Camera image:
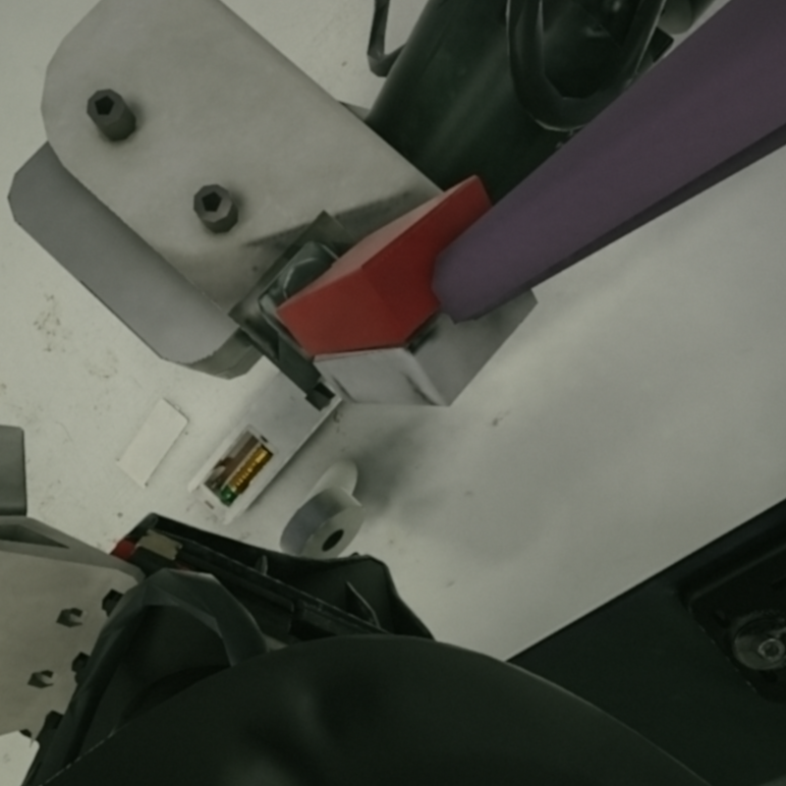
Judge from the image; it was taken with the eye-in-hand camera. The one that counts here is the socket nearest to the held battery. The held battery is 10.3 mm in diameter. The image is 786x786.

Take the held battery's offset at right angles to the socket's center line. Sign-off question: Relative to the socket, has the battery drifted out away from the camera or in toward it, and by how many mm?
Out away from the camera, 9.0 mm
